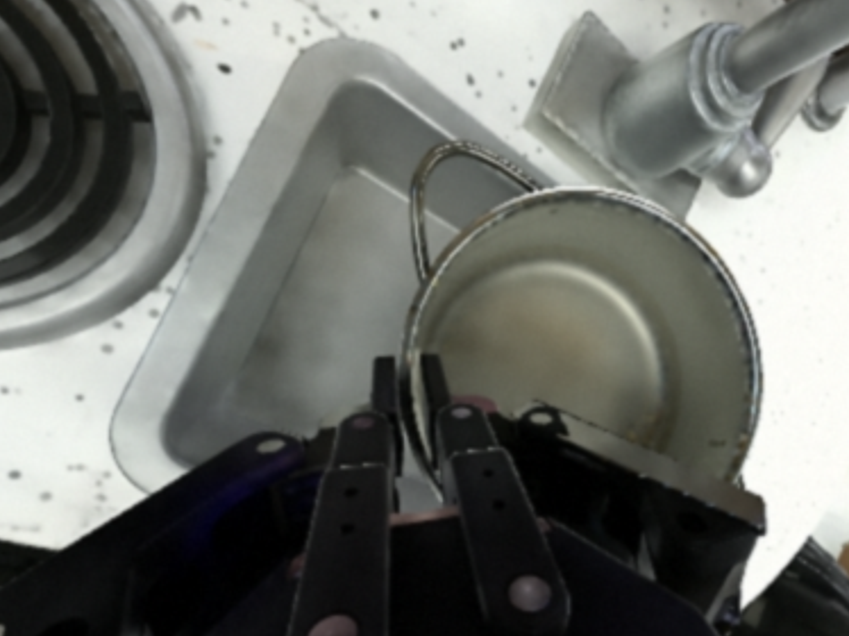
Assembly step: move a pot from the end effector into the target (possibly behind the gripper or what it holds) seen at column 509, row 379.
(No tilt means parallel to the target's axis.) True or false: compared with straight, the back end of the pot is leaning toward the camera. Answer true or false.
true
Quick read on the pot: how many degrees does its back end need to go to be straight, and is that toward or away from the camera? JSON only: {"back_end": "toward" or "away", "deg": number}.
{"back_end": "away", "deg": 13}
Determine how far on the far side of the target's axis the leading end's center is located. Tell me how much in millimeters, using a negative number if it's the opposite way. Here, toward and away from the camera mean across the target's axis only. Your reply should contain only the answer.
+13.7
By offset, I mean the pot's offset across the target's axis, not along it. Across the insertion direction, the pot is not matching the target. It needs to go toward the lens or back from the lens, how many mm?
Toward the lens, 13.7 mm.
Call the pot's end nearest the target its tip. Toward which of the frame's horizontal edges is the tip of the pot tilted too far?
Toward the bottom edge
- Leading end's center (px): x=548, y=383
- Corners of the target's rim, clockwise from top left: x=346, y=64, x=720, y=335, x=614, y=584, x=150, y=455
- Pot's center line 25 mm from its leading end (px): x=566, y=381
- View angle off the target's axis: 24°
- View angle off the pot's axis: 16°
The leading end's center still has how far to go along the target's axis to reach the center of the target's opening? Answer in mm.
Can't tell exactly from this far: roughly 5 to 28 mm. A closer look would settle it.
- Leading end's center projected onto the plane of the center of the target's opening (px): x=535, y=379
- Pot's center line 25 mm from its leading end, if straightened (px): x=577, y=390
